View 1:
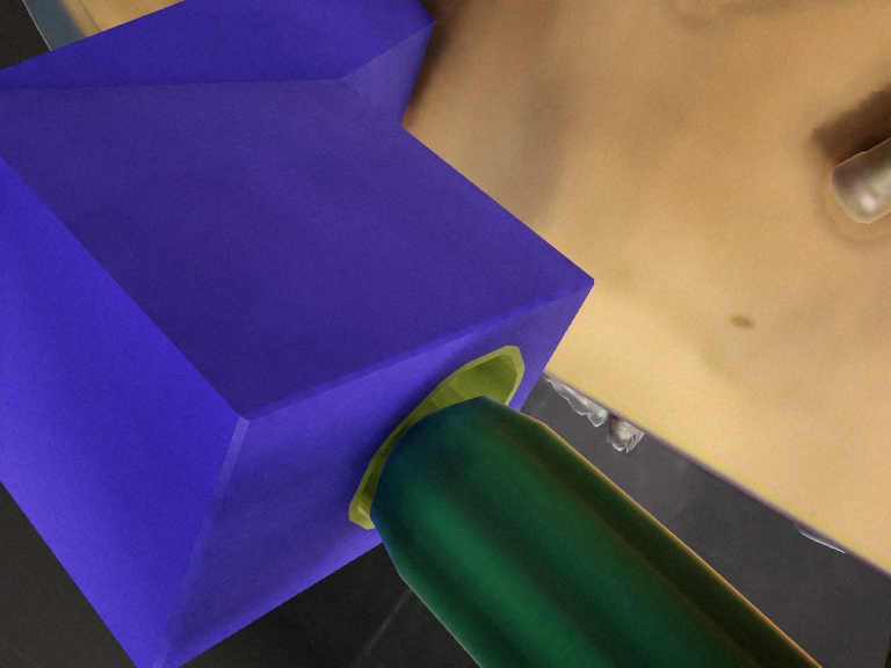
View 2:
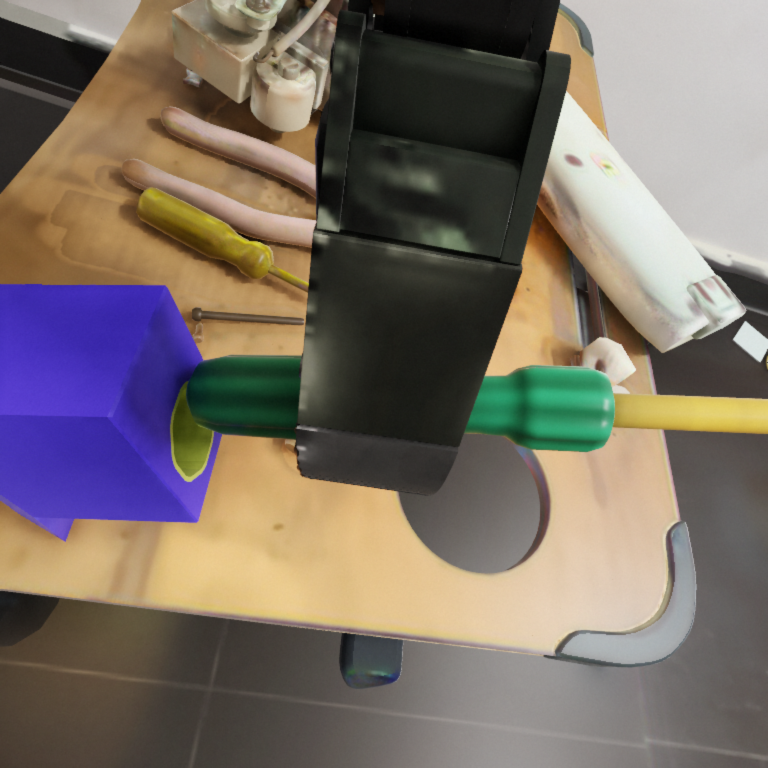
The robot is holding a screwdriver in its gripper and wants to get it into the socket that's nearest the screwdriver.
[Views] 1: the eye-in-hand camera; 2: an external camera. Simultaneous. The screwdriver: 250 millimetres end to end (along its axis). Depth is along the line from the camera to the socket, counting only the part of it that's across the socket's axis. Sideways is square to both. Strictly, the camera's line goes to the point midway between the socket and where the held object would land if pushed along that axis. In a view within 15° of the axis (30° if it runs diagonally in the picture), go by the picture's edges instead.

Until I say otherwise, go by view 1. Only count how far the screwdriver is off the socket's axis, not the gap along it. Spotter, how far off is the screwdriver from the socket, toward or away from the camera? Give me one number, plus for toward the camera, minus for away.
+11.4 mm
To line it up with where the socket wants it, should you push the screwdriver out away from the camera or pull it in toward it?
Push out
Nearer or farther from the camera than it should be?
nearer
